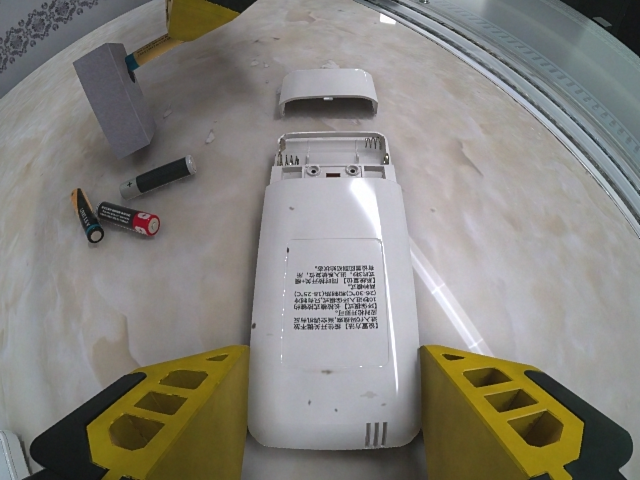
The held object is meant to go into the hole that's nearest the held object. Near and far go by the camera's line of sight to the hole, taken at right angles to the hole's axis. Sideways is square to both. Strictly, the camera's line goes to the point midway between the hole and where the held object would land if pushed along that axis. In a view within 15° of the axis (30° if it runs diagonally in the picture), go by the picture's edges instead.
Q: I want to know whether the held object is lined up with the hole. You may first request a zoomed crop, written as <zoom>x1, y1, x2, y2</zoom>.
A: <zoom>90, 20, 190, 120</zoom>
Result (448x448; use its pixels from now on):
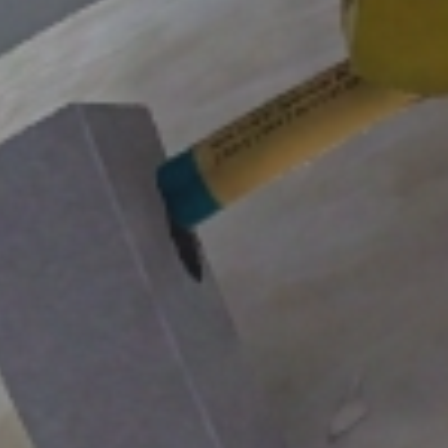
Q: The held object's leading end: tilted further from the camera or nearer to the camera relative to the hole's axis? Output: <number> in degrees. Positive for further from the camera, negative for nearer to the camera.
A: 2
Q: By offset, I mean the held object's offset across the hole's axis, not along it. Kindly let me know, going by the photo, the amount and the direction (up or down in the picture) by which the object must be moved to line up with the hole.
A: Down, 6 mm
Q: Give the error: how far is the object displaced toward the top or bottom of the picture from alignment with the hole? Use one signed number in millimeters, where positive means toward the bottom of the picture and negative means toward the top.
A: -6 mm
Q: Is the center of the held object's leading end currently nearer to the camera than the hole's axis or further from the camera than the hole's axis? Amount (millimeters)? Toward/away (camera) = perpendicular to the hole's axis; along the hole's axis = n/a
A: Unclear from this view: somewhere between 5 mm nearer and 7 mm further. A closer look or another angle would help.
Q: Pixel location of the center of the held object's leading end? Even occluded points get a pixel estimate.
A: [169, 201]
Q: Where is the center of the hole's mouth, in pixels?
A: [184, 243]
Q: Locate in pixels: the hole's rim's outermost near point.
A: [175, 248]
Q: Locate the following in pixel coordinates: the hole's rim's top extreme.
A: [168, 203]
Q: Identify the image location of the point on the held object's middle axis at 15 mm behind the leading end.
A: [269, 141]
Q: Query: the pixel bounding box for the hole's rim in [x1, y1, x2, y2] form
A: [165, 203, 202, 282]
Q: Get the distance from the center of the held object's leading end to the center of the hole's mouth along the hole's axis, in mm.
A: 1
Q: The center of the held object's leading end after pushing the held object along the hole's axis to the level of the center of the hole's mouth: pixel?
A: [163, 204]
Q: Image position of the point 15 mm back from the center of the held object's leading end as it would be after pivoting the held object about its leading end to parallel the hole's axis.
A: [273, 150]
